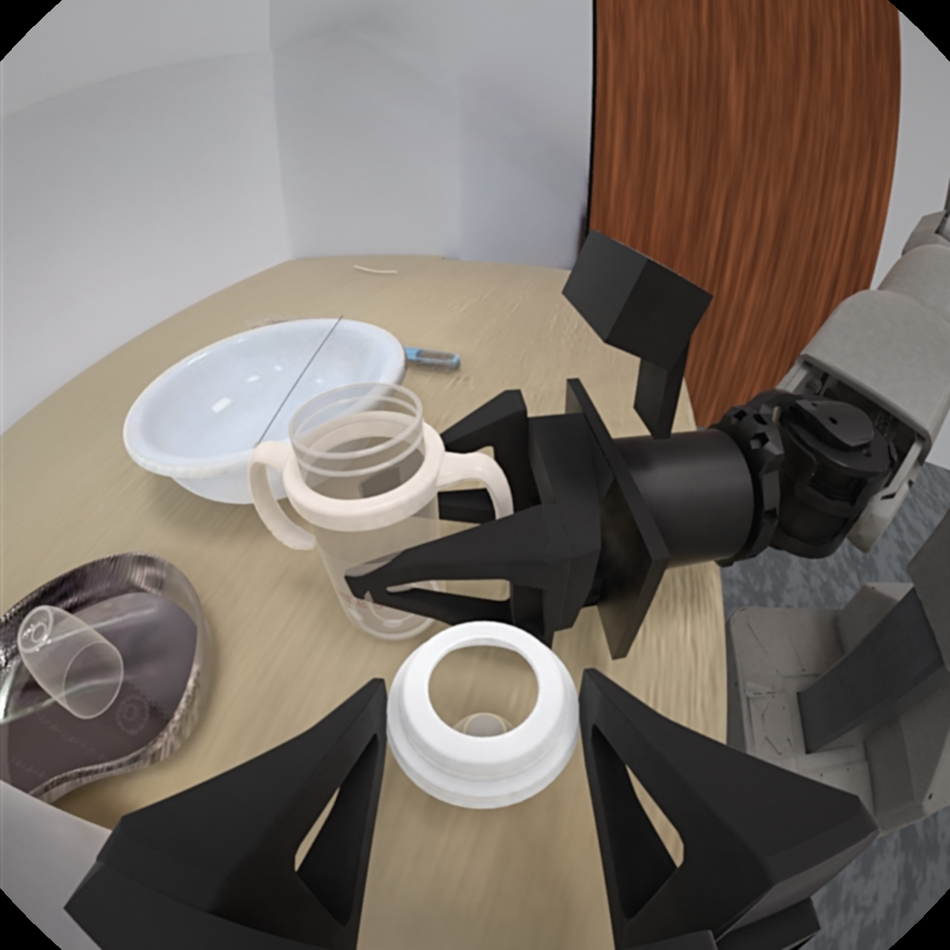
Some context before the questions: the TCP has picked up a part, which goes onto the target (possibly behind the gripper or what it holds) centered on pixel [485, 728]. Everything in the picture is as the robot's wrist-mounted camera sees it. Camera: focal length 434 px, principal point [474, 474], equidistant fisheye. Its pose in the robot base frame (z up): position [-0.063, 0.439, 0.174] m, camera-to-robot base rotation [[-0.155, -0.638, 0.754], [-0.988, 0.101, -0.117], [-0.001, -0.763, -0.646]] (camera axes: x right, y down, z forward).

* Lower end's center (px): [482, 717]
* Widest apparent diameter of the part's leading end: 190 px
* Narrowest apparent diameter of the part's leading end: 171 px
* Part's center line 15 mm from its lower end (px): [483, 698]
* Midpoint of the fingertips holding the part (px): [483, 693]
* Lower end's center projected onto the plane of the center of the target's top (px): [482, 723]
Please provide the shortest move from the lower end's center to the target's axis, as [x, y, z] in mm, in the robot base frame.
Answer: [-1.8, -0.4, 0.0]
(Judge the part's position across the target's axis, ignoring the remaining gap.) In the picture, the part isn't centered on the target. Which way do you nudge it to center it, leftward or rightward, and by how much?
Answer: Rightward, 0.8 mm
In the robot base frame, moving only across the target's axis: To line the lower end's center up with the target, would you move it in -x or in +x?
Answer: -x
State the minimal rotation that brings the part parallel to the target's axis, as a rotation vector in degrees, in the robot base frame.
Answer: [0, -1, 0]
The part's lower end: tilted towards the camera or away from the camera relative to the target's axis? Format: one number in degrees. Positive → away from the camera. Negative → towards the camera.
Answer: -1
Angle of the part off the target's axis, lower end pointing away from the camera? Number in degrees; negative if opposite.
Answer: -1
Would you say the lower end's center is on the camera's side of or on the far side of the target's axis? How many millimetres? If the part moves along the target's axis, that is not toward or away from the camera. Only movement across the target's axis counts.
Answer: 1.7 mm to the far side
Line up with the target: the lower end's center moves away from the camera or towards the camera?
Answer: Towards
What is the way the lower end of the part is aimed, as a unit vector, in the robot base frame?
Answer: [-0.01, 0.00, -1.00]
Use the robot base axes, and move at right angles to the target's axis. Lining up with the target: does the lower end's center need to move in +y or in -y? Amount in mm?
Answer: 0.4 mm -y
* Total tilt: 1 deg
